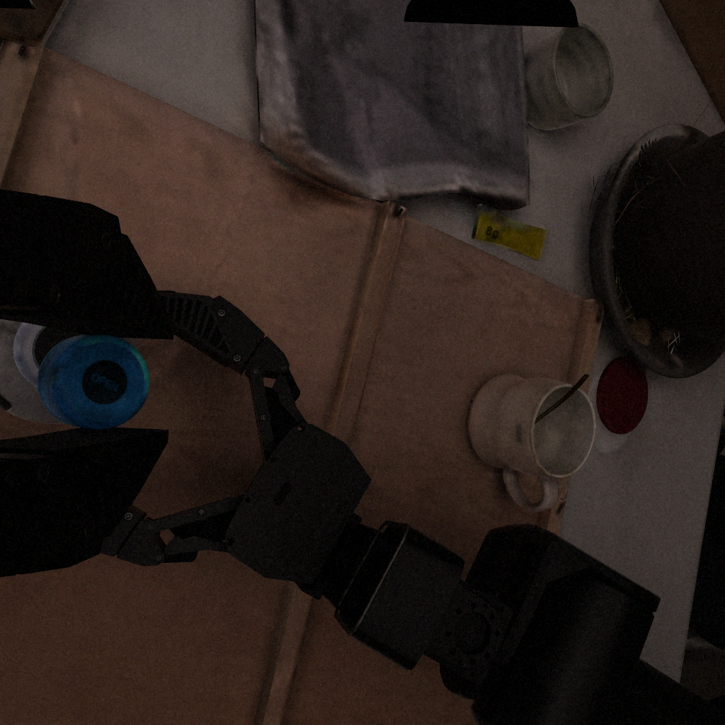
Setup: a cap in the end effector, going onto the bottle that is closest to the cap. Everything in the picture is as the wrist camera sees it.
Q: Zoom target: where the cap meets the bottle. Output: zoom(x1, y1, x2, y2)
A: zoom(0, 200, 250, 450)
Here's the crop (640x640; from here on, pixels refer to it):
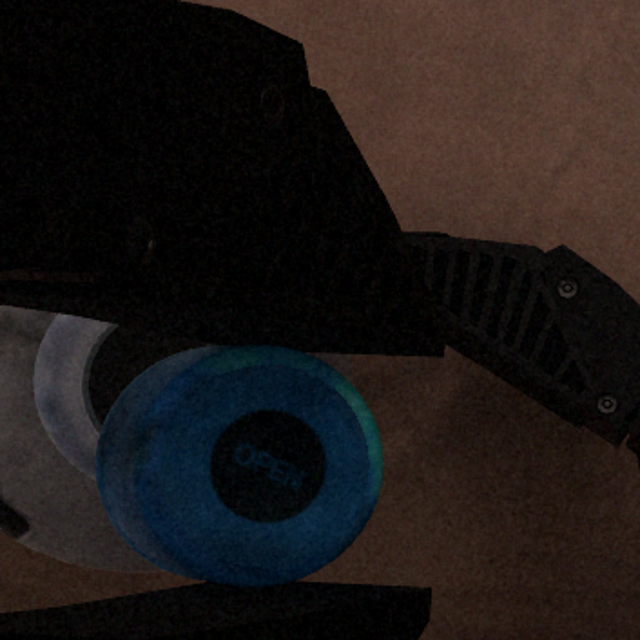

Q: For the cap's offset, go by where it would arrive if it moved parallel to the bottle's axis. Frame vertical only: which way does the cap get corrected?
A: Toward the top

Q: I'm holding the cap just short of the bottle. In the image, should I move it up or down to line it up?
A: up

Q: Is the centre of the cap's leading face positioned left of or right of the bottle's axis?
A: right

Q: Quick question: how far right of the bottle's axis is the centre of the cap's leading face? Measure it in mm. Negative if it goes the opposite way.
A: +4

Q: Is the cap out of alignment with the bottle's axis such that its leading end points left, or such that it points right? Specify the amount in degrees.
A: 11 degrees left

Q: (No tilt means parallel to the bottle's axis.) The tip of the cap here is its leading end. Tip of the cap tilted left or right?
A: Left

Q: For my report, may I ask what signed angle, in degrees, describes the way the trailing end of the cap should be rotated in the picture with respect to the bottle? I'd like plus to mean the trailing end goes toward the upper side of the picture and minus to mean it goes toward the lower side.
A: -2°

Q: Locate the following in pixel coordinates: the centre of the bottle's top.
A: x=178, y=385

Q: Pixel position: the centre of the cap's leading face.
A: x=223, y=463

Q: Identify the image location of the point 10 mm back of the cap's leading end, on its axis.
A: x=249, y=464

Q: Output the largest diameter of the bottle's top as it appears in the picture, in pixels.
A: 203

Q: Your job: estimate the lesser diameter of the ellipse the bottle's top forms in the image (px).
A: 182

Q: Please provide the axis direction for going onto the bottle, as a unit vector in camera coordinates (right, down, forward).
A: [-0.52, -0.04, 0.85]

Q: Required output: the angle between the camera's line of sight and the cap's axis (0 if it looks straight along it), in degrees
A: 18

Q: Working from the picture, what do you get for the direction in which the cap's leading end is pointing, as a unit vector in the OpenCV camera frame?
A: [-0.67, 0.00, 0.74]

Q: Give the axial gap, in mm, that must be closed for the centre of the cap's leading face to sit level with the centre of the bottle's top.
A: Can't tell exactly from nearly end-on: roughly 0 to 24 mm. A side view would help.

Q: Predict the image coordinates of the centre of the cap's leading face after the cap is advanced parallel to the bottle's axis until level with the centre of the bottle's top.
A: x=212, y=457

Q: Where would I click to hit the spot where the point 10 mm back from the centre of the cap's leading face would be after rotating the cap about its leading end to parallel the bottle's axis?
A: x=234, y=468
